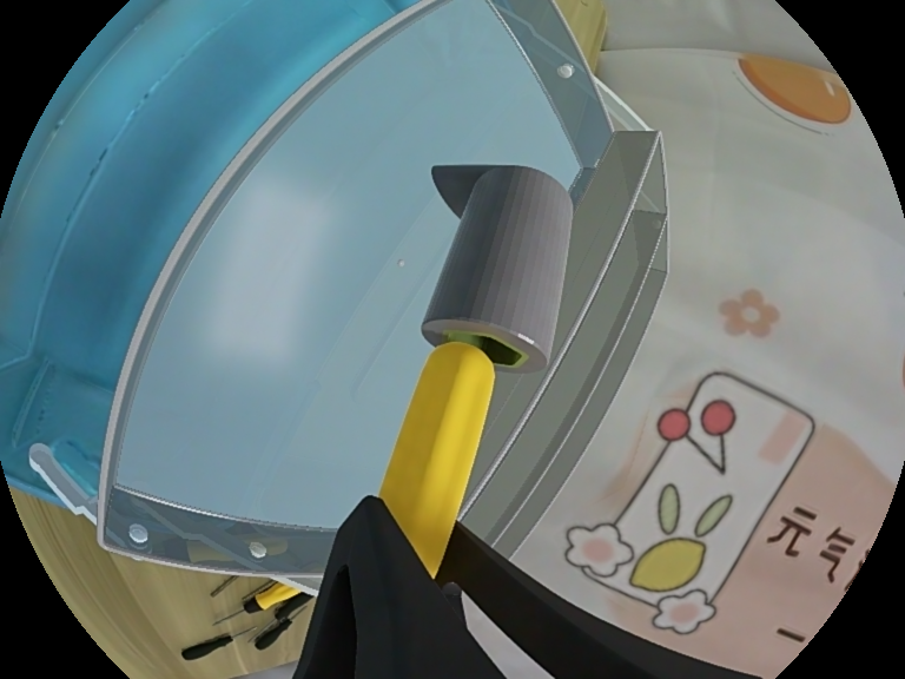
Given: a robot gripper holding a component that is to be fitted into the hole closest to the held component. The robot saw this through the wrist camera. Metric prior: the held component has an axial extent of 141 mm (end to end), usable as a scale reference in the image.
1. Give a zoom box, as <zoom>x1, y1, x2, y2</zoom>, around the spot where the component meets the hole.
<zoom>350, 290, 670, 610</zoom>
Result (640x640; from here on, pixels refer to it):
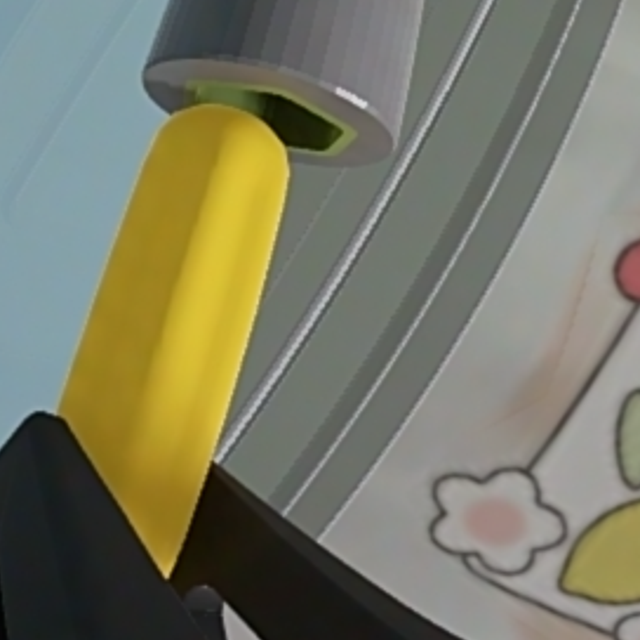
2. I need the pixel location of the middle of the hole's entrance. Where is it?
[265, 120]
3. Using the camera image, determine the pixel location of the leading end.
[231, 122]
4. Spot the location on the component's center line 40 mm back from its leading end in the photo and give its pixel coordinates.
[130, 444]
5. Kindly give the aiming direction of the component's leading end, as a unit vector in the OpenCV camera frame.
[0.28, -0.84, 0.47]
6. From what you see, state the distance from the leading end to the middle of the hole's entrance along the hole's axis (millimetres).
1 mm
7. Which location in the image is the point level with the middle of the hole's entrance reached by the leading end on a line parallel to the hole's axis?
[233, 116]
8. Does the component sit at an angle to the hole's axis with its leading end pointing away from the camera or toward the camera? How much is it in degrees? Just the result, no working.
away, 9°
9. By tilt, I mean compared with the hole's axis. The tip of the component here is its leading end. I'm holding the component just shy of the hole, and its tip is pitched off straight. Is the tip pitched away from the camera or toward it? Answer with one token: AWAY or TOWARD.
AWAY
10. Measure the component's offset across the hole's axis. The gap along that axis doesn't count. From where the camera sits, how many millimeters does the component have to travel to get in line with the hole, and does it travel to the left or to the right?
4 mm, to the right
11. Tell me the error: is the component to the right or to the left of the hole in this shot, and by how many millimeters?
To the left, 4 millimeters
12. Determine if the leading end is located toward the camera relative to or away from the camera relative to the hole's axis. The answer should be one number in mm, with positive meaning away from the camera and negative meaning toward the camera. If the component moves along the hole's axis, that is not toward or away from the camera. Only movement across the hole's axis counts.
2
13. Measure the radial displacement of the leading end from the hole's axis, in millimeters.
5 mm
